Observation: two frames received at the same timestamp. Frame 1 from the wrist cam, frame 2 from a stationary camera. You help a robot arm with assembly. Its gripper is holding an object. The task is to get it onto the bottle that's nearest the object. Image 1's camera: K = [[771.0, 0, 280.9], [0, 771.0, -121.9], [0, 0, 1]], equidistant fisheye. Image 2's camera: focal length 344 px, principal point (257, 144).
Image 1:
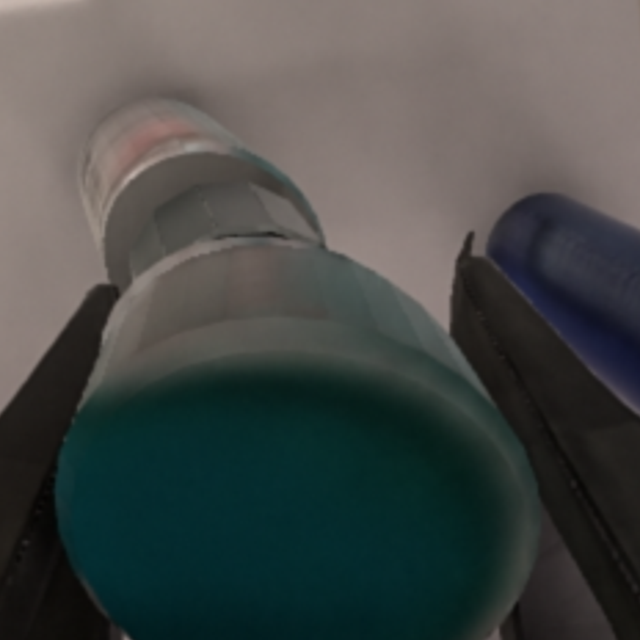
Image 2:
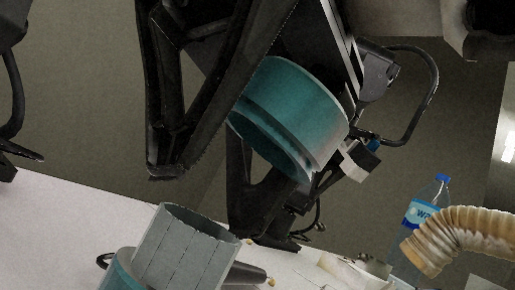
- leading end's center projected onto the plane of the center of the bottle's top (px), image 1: (225, 294)
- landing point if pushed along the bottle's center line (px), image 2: (216, 231)
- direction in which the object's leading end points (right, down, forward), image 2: [-0.66, 0.72, -0.20]
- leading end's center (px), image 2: (260, 144)
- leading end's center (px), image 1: (284, 426)
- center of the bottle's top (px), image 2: (201, 222)
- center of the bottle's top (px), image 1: (249, 321)
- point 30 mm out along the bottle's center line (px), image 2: (242, 144)
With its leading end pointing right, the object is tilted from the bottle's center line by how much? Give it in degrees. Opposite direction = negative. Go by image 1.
12.3
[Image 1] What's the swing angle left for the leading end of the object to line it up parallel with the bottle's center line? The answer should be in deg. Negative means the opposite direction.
12.3
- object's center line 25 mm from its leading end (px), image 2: (306, 93)
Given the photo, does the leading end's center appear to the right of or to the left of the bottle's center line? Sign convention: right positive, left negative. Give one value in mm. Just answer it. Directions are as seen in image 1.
-1.4
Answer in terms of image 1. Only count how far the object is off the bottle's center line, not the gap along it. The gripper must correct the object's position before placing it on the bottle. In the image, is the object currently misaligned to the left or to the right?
To the left
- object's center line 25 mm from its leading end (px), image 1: (276, 581)
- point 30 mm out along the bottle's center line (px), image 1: (306, 441)
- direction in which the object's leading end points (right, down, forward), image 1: [0.03, 0.19, 0.98]
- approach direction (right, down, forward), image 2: [-0.46, 0.89, -0.09]
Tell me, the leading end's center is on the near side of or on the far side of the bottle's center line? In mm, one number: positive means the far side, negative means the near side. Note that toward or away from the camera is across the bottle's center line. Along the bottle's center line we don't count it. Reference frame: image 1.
-5.6
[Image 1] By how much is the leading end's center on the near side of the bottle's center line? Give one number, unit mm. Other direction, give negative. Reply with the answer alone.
5.6
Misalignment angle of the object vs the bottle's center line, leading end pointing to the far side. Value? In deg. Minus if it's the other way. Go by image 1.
11.0
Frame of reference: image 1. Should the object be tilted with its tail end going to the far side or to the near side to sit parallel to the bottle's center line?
far side
